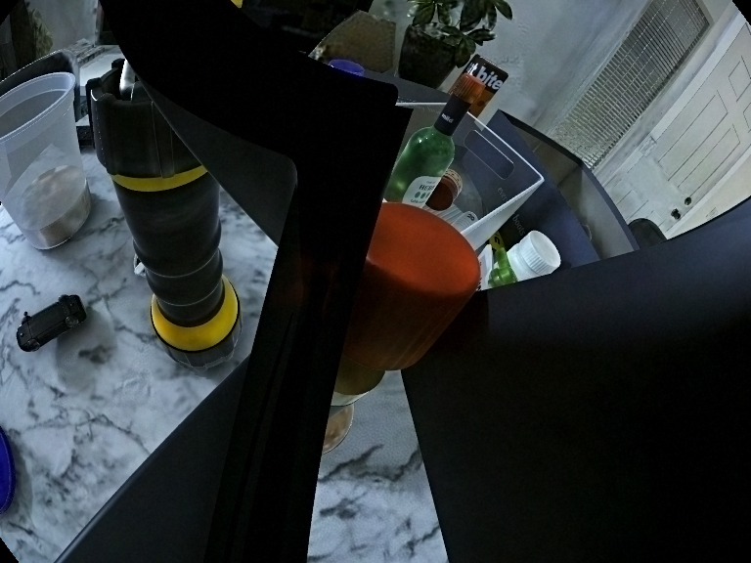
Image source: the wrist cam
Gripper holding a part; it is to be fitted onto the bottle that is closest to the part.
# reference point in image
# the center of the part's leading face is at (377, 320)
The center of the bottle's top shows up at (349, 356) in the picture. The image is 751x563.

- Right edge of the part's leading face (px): (428, 328)
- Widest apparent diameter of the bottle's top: 80 px
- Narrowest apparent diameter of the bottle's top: 71 px
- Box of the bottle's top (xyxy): [309, 320, 386, 395]
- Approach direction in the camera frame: [-0.35, 0.53, 0.77]
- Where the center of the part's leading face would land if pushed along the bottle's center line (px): (351, 351)

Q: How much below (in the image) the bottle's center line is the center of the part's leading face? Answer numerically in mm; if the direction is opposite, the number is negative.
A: -1

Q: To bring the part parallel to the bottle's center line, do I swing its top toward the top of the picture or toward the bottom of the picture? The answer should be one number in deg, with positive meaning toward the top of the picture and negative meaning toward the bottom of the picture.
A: -10

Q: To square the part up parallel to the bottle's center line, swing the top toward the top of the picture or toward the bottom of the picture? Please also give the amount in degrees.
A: Down, 10°

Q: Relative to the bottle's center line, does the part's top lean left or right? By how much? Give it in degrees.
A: Left, 1°

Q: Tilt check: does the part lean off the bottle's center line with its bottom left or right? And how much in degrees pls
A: Right, 1°

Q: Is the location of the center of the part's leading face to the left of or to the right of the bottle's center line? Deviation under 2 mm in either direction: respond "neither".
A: neither
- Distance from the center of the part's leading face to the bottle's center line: 2 mm
